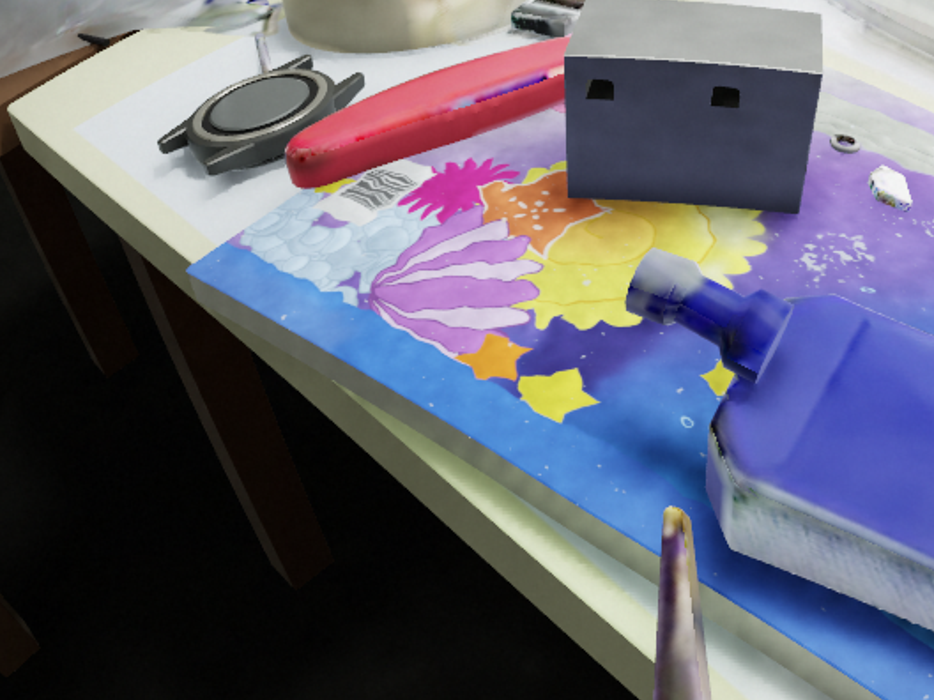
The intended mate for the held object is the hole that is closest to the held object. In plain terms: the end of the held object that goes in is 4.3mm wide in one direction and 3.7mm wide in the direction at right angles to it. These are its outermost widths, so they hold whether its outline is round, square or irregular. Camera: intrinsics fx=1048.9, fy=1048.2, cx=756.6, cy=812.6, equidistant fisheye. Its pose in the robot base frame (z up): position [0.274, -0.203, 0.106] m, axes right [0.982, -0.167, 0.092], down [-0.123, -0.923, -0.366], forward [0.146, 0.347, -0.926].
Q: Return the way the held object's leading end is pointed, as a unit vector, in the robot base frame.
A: [0.08, 0.97, 0.24]

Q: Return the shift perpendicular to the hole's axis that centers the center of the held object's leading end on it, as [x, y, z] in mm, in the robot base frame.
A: [0.5, -0.1, -6.9]

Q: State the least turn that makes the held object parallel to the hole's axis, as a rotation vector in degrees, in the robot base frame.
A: [-13, 3, -7]

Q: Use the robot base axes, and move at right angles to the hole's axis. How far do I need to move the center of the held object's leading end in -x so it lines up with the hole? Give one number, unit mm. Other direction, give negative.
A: 0

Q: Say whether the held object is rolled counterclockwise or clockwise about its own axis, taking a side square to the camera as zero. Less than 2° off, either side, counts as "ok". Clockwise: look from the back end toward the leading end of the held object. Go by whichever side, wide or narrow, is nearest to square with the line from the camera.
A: Counterclockwise

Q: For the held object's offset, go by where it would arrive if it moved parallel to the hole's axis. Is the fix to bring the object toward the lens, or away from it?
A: Away from the lens, 7 mm.

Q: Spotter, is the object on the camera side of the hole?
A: Yes

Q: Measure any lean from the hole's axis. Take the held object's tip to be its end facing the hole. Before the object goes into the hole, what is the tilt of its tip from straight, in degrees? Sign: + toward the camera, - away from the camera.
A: +13°

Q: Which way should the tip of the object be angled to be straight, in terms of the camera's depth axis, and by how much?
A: Away from the camera, 13°

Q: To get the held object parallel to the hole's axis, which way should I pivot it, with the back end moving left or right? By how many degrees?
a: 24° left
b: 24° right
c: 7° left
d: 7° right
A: c

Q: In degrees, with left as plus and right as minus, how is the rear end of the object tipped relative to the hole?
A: -7°

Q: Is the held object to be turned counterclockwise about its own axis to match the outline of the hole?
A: No

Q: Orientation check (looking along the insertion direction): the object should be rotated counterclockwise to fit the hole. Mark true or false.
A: False
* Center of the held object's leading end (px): (675, 508)
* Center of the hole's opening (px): (725, 97)
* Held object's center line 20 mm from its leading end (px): (683, 669)
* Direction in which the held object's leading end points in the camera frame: [-0.06, -0.99, 0.13]
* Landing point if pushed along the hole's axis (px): (725, 67)
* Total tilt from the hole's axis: 15°
